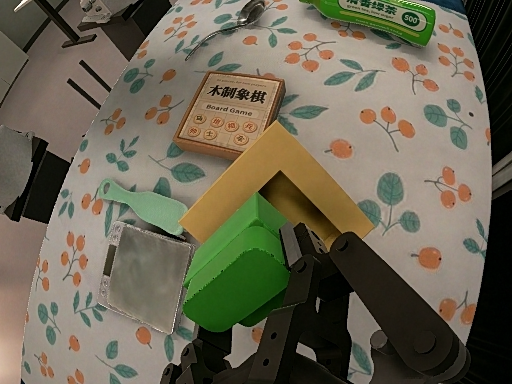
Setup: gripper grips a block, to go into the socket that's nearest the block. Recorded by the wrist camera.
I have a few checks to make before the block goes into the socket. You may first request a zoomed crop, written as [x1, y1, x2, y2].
[110, 110, 370, 370]
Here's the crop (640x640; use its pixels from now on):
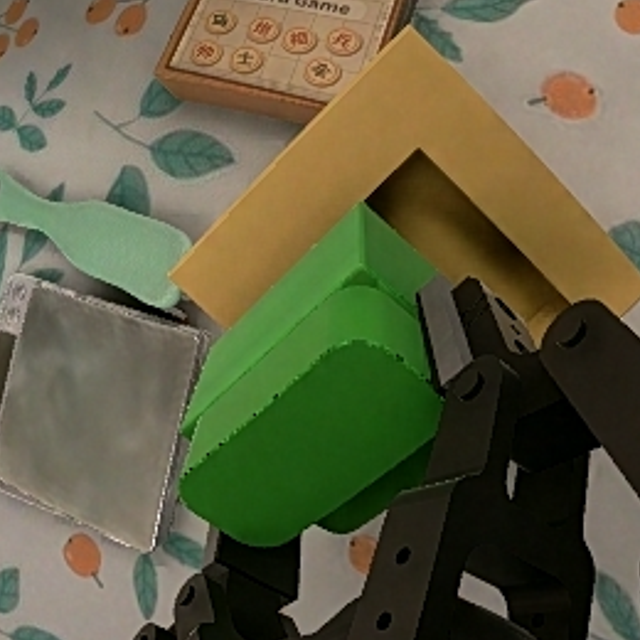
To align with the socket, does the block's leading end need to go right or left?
right
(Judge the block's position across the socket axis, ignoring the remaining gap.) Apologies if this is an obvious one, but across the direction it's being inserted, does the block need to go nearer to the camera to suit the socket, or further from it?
nearer
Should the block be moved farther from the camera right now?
No
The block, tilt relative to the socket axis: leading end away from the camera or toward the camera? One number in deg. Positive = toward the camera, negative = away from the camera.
7
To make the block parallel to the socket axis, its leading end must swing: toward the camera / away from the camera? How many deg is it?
7° away
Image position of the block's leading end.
x=364, y=349
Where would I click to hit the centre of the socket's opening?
x=416, y=309
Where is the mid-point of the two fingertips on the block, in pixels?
x=352, y=403
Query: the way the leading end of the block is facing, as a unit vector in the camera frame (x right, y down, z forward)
[0.00, -0.32, 0.95]
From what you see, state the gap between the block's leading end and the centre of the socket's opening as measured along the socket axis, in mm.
9.5
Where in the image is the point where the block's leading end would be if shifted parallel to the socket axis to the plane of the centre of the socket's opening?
x=364, y=335
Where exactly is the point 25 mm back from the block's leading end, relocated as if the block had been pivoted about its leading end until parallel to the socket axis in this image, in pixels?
x=364, y=392
